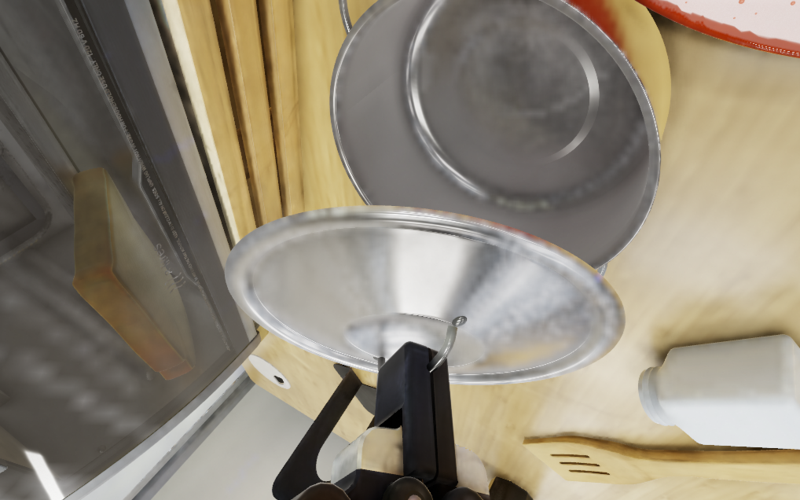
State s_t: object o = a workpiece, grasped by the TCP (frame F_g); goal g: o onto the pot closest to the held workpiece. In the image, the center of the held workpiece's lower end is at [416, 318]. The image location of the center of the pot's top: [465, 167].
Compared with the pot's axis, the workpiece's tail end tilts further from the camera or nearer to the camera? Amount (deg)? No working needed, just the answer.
2 degrees further
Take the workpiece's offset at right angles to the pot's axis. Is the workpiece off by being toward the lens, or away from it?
Away from the lens, 21.0 mm.
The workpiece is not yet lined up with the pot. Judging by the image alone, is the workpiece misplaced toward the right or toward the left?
Toward the right
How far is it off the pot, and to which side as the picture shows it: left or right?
15.6 mm to the right
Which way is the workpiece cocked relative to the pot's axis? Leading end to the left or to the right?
left
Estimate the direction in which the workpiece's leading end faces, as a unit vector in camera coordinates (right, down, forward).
[0.15, -0.84, 0.53]
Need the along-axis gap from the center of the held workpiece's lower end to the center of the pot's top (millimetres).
50.8
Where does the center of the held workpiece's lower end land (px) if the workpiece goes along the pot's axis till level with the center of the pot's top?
[476, 224]
